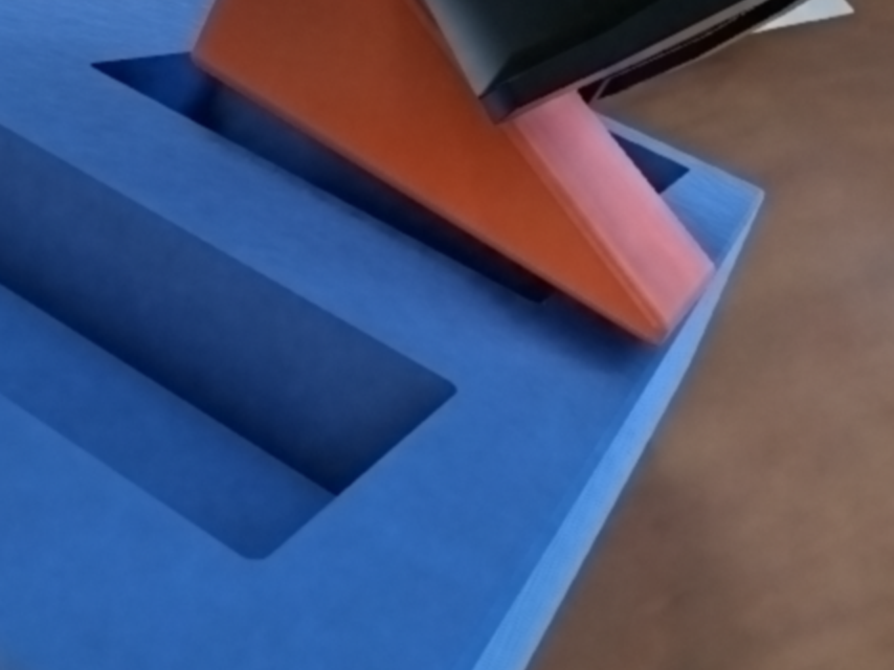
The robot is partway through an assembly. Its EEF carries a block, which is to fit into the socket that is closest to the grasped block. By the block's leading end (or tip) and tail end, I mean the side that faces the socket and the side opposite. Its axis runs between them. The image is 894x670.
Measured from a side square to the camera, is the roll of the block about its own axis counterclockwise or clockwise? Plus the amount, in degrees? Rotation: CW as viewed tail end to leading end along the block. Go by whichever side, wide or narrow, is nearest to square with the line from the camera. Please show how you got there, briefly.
Across its leading end, its midline runs from (251, 56) to (686, 318)
Square to the camera, that would run from (226, 62) to (689, 297)
So it's rolled about 14° clockwise
Final answer: 14° clockwise
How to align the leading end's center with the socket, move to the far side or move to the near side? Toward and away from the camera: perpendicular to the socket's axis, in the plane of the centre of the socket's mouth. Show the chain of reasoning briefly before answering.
Leading end at (454, 178), socket at (360, 155)
Gap along the axis ≈ 4.1 mm
Pushed straight in, it lands at (441, 211)
Its miss has a component of 22.9 px to the near side
Scale that way ≈ 2.8 px/mm
Offset = 22.9 / 2.8 = 8.2 mm
Final answer: far side
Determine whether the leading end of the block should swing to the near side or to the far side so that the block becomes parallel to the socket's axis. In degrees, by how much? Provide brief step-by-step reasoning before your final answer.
If it were straight, the block would be seen about 73° from end-on
It's seen about 74° from end-on
Its tail end leans 74 - 73 = 1° to the far side, so its leading end points to the near side
Final answer: 1° to the far side
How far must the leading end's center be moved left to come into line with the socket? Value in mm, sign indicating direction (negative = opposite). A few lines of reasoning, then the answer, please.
Leading end at (454, 178), socket at (360, 155)
Gap along the axis ≈ 4.1 mm
Pushed straight in, it lands at (441, 211)
Its miss has a component of 95.9 px right
Scale that way ≈ 8.69 px/mm
Offset = 95.9 / 8.69 = 11.0 mm
Final answer: 11.0
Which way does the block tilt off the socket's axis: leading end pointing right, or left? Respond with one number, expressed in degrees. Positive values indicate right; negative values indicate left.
-5
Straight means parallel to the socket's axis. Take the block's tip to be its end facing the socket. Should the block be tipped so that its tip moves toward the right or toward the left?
Its tip should move toward the right.
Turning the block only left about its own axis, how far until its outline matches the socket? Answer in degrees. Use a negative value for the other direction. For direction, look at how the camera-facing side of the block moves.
0
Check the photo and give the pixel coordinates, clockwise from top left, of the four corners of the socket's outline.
(85, 63), (229, 46), (615, 239), (543, 307)
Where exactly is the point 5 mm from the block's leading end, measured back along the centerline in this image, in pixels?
(473, 138)
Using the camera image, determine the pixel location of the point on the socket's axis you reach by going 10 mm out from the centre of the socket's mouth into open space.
(389, 78)
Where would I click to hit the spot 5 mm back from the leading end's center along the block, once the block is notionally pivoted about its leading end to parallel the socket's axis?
(470, 137)
